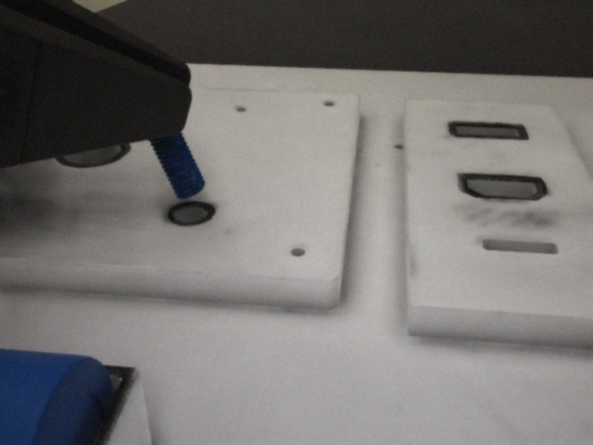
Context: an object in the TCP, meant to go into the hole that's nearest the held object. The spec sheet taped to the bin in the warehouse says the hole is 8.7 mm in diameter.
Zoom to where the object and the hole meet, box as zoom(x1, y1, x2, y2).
zoom(90, 130, 220, 260)
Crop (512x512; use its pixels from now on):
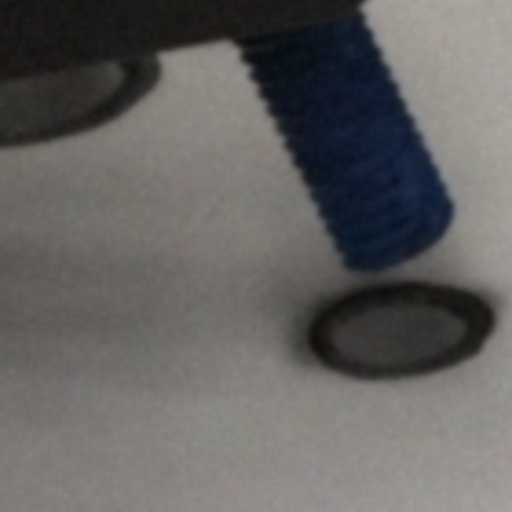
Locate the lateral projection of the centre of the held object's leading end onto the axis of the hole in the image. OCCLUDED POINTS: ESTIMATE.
(393,268)
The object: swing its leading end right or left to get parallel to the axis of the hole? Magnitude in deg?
18.6° left
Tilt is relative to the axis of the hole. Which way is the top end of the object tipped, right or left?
It's tipped left.
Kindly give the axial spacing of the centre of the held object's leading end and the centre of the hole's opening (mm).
4.4
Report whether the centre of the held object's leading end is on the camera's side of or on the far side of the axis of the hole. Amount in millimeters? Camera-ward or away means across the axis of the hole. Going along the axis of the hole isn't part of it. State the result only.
4.1 mm to the far side
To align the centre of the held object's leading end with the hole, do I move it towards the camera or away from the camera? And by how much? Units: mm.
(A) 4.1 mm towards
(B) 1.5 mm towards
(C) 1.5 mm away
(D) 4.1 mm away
A
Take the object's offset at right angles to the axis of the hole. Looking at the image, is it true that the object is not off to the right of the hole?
No
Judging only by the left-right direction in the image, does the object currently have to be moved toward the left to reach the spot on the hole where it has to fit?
Yes
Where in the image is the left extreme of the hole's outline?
(329,335)
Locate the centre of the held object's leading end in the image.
(400,237)
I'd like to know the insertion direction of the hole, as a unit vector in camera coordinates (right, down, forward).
[0.01, 0.85, 0.53]
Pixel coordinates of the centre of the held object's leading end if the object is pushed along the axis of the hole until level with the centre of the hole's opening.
(405,296)
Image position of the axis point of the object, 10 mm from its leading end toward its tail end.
(336,106)
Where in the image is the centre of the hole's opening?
(398,328)
